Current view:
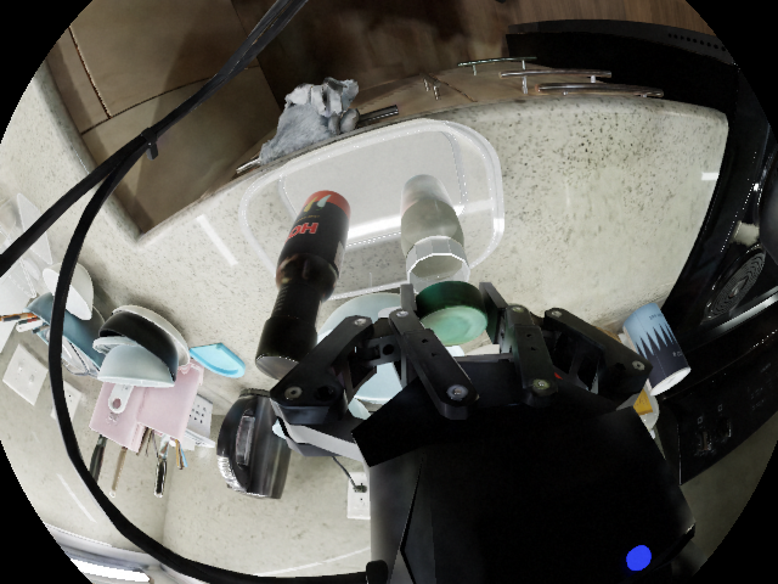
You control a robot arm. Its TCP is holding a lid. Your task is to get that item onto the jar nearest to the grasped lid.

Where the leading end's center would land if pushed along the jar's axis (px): [445, 292]

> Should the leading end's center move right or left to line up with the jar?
Left

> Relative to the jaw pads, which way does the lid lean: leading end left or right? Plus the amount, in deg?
Left, 0.2°
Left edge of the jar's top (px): [407, 282]
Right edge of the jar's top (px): [470, 271]
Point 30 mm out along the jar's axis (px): [445, 319]
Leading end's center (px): [447, 304]
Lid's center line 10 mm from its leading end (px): [449, 318]

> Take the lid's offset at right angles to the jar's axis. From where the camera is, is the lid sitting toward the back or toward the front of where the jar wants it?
back
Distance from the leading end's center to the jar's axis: 13.7 mm
